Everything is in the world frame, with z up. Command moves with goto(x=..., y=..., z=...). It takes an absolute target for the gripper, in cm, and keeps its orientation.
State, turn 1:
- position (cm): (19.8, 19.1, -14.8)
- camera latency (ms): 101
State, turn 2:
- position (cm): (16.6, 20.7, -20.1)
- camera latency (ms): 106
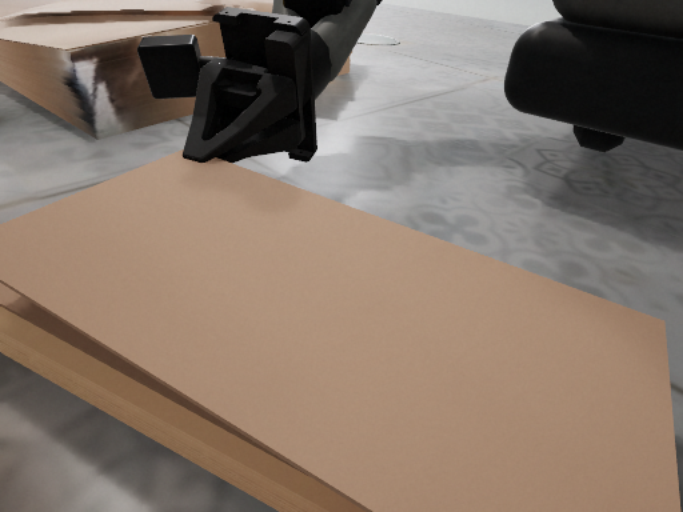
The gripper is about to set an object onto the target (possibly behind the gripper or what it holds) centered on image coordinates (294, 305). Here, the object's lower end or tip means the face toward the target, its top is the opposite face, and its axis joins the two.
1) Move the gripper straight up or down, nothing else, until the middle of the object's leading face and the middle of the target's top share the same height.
goto(x=16.6, y=20.7, z=-22.4)

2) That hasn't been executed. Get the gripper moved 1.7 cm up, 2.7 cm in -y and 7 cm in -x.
goto(x=9.6, y=18.0, z=-18.4)

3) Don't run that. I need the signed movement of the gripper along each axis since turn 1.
(-3.2, 1.6, -5.3)

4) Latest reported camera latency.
106 ms
